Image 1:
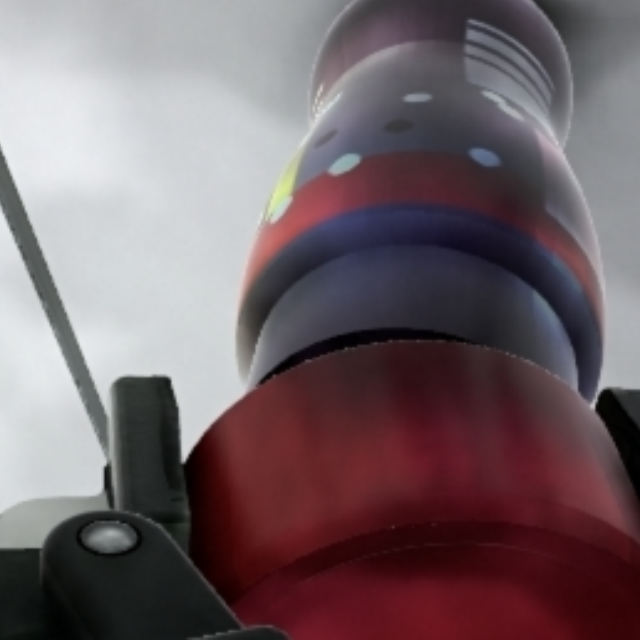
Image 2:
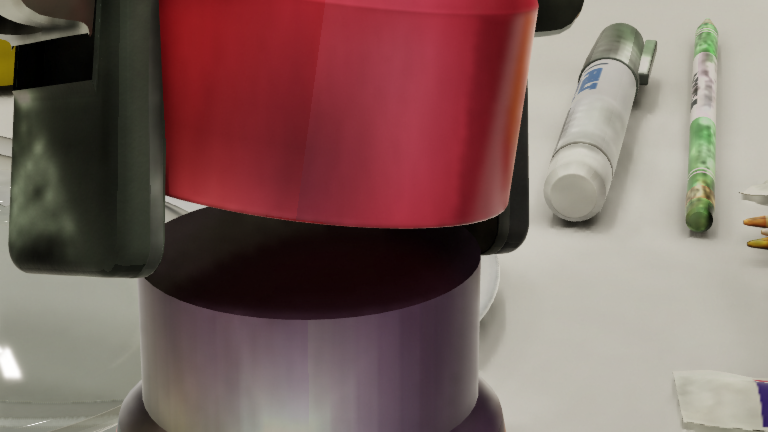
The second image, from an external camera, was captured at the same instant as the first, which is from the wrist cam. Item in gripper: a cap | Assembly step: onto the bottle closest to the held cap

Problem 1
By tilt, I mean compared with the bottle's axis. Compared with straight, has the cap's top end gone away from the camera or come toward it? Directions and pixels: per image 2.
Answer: Away
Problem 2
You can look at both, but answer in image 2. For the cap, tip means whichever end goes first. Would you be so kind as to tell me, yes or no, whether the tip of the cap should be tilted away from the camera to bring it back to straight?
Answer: Yes
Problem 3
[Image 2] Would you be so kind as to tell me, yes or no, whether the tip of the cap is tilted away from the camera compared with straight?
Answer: No
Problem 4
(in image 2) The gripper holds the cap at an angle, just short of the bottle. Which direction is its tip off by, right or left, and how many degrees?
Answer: Left, 8 degrees
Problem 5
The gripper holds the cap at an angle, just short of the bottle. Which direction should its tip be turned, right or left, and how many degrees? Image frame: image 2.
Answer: Right, 8 degrees
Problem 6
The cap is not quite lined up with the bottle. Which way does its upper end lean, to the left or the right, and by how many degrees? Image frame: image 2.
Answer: To the right, 8°
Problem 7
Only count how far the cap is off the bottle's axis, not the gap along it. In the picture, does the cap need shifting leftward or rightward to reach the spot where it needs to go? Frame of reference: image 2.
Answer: It needs shifting rightward.
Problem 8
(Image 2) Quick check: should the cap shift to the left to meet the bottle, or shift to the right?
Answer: It should shift to the right.
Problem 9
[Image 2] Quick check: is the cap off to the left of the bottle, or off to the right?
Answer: It's off to the left.
